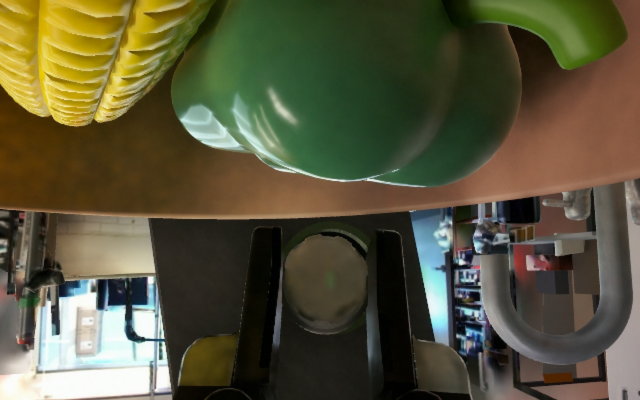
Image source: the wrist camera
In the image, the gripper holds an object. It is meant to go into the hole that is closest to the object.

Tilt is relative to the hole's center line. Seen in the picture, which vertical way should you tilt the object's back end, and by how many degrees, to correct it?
Down, 6°
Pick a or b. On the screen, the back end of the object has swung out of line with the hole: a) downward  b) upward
b
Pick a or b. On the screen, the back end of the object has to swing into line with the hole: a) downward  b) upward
a
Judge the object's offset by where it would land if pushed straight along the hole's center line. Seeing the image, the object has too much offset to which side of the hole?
The left
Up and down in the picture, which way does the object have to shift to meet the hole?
Up
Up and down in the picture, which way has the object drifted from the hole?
Down
